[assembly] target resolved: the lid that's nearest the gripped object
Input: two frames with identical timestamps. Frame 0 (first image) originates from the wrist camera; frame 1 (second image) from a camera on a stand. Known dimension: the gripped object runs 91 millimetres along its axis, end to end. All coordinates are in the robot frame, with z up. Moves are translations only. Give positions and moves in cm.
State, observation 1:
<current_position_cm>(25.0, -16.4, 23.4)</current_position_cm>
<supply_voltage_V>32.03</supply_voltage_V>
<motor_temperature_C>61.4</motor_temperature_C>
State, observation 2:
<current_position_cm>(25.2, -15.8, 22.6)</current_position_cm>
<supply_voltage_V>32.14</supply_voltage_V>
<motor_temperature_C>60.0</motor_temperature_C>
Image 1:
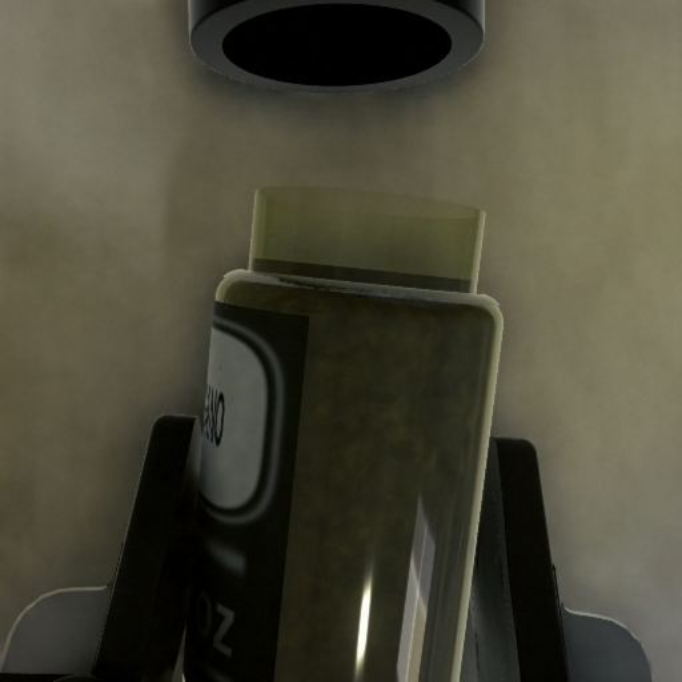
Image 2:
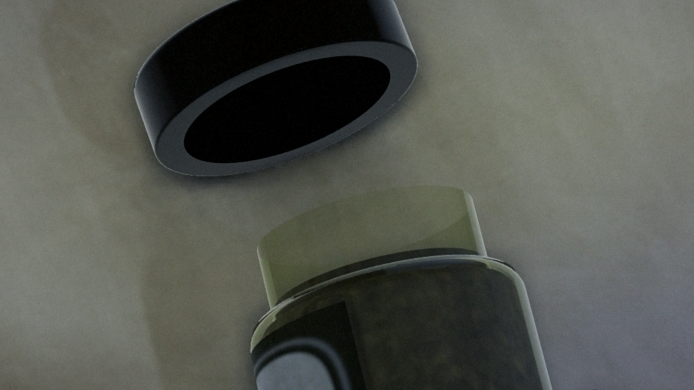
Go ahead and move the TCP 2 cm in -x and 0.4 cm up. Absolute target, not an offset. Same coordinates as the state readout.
(23.2, -15.8, 23.0)
